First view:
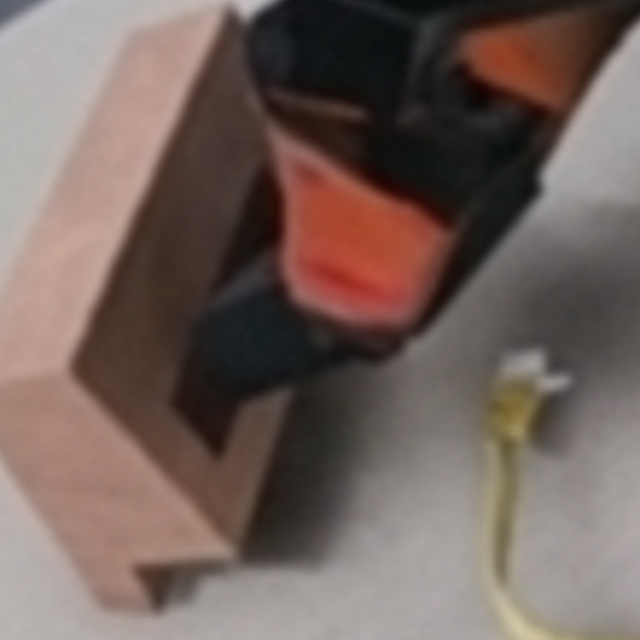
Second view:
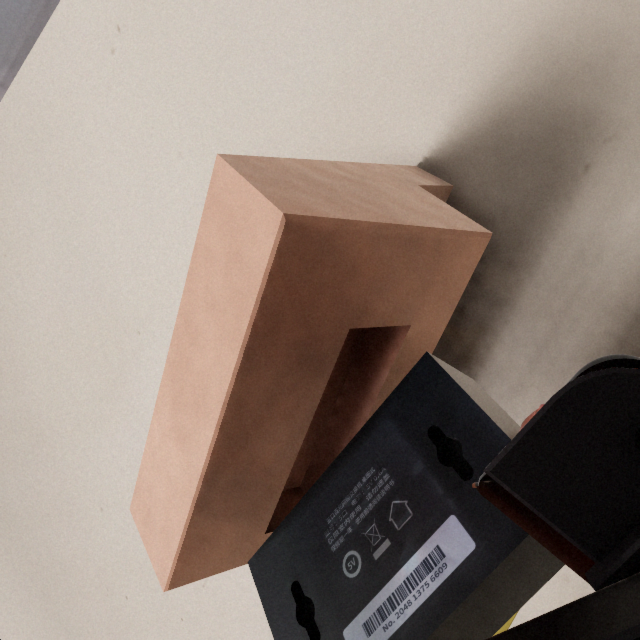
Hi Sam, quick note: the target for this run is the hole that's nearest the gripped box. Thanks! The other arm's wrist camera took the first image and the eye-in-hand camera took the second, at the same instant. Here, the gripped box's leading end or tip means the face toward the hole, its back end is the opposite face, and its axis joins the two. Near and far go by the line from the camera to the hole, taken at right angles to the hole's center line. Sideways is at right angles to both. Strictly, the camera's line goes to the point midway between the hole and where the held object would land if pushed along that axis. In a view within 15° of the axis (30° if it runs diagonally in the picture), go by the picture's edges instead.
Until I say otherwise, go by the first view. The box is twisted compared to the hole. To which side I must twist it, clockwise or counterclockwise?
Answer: Counterclockwise

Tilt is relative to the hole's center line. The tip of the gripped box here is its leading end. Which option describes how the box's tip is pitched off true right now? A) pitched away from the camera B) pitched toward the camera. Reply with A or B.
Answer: A

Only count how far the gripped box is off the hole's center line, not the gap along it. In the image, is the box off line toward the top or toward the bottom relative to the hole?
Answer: Toward the top

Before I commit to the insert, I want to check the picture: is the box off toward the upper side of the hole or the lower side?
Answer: It's off toward the upper side in the picture.

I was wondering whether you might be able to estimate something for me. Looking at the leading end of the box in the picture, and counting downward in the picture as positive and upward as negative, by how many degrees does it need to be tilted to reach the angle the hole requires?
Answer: -10°

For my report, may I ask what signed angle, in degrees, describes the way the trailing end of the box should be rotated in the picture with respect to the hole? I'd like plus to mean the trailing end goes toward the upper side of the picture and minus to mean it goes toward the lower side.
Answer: -10°
